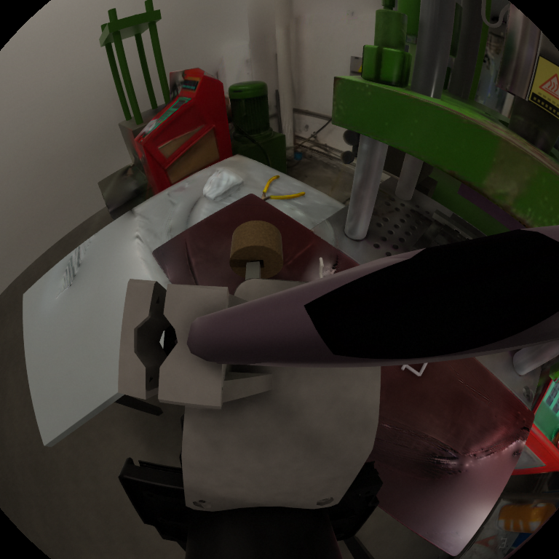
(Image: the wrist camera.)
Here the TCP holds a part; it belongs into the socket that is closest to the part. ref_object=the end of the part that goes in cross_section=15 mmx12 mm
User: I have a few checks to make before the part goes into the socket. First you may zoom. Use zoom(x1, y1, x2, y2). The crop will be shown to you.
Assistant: zoom(200, 220, 300, 320)
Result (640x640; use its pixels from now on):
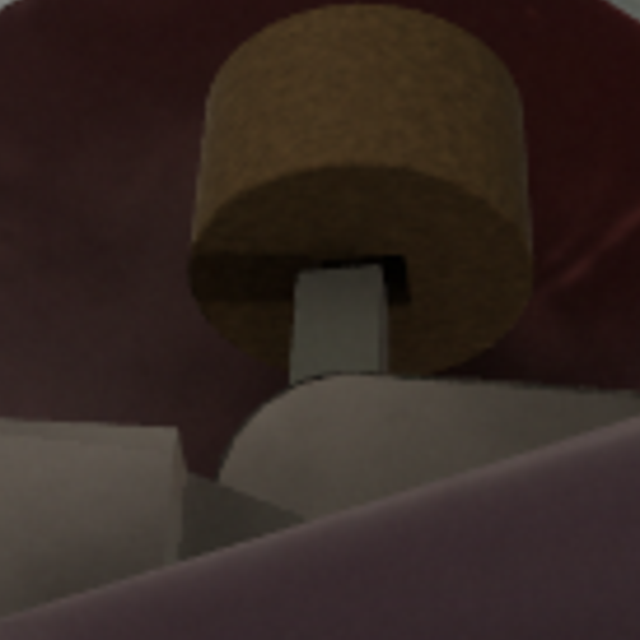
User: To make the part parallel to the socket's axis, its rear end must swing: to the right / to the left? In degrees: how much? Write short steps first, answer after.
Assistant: Leading end at (343, 293)
10 mm back along its center line: (342, 327)
If it were straight, that would be at (342, 337)
The difference has a component of 0.4 px to the left
At about 5.71 px/mm, that's 0.4 / 5.71 = 0.1 mm
Its rear end leans asin(0.1 / 10) = 1° that way, so its leading end points to the right
=> Right, 1°
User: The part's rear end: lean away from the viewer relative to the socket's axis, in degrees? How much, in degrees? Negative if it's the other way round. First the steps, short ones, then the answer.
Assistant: Leading end at (343, 293)
10 mm back along its center line: (342, 327)
If it were straight, that would be at (342, 337)
The difference has a component of 8.5 px toward the viewer
At about 3.52 px/mm, that's 8.5 / 3.52 = 2.4 mm
Its rear end leans asin(2.4 / 10) = 14° that way, so its leading end points away from the viewer
=> -14
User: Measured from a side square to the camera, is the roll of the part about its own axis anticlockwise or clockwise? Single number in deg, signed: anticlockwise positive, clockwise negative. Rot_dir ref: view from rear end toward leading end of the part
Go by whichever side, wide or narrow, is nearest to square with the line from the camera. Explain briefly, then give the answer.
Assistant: Across its leading end, its midline runs from (302, 298) to (384, 289)
Square to the camera, that would run from (301, 292) to (385, 295)
So it's rolled about 10° anticlockwise
=> 10
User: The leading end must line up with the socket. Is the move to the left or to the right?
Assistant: Right
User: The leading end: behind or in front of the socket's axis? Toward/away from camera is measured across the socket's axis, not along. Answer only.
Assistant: In front
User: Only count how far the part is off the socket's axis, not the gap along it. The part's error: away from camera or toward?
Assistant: Toward the camera.
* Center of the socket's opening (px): (361, 282)
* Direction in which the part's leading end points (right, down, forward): [-0.06, -0.64, 0.77]
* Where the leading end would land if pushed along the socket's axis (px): (344, 271)
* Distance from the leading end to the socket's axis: 4.3 mm
